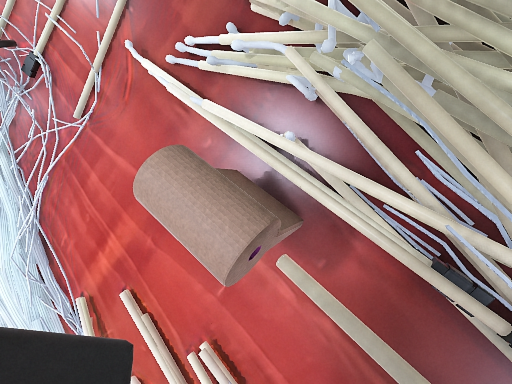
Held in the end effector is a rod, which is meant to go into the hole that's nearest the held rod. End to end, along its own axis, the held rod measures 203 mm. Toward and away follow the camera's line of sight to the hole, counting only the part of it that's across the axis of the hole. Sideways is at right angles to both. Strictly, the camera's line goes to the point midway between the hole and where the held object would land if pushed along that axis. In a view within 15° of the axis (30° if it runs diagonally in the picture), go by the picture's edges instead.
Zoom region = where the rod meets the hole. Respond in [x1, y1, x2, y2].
[230, 190, 360, 320]
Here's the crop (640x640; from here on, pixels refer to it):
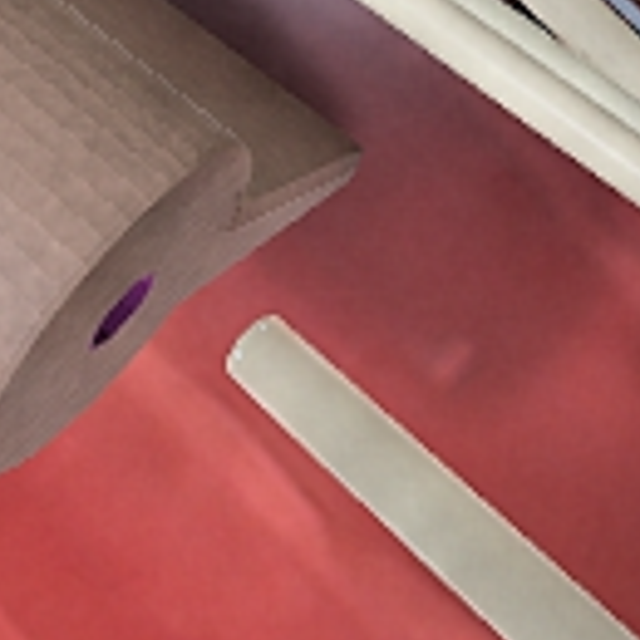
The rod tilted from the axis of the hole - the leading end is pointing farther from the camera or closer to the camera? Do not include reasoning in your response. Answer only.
Farther
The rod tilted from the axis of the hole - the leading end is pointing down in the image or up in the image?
Up
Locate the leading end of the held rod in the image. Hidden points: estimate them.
(252, 344)
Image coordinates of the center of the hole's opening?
(122, 311)
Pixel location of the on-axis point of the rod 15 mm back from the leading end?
(426, 505)
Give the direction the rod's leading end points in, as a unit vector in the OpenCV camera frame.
[-0.64, -0.50, 0.58]
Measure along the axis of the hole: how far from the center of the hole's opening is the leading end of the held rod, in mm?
8.6 mm
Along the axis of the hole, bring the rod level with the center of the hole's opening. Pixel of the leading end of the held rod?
(156, 263)
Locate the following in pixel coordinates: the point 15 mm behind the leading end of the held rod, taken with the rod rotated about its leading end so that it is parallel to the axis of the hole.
(437, 501)
